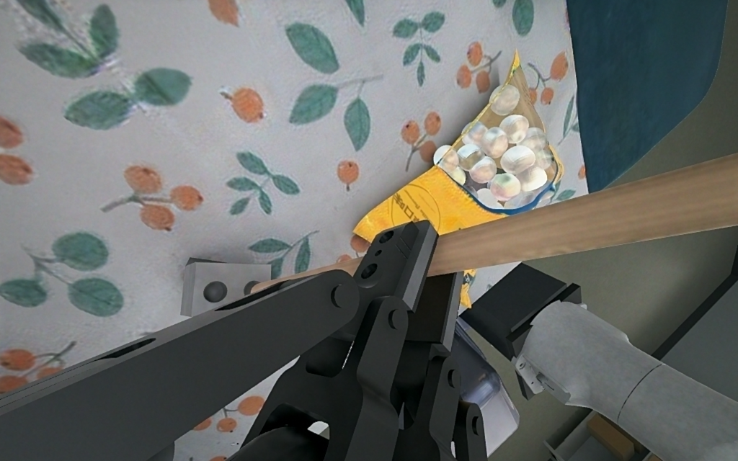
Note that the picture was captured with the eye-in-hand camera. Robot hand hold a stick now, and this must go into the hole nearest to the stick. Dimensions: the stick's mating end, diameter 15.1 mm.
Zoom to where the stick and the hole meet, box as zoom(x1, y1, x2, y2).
zoom(200, 250, 300, 350)
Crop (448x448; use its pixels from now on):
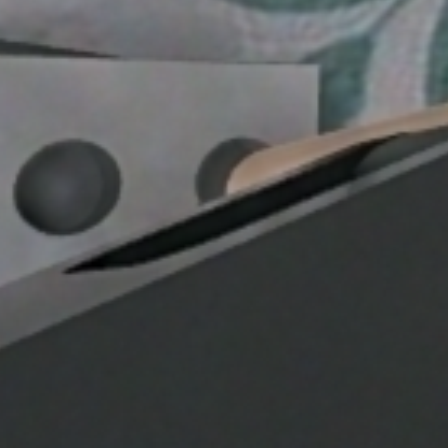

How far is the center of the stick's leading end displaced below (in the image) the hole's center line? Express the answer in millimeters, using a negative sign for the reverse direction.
2.5

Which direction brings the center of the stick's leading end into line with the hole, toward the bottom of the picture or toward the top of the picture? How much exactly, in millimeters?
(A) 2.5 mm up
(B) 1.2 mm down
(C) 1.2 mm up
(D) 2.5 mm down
A
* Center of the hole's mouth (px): (241, 180)
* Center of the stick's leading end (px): (268, 193)
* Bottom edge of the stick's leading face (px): (268, 239)
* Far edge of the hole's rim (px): (284, 178)
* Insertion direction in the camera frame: [-0.70, 0.18, 0.69]
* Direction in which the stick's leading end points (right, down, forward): [-0.72, 0.25, 0.65]
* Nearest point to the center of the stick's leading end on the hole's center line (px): (277, 178)
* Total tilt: 5°
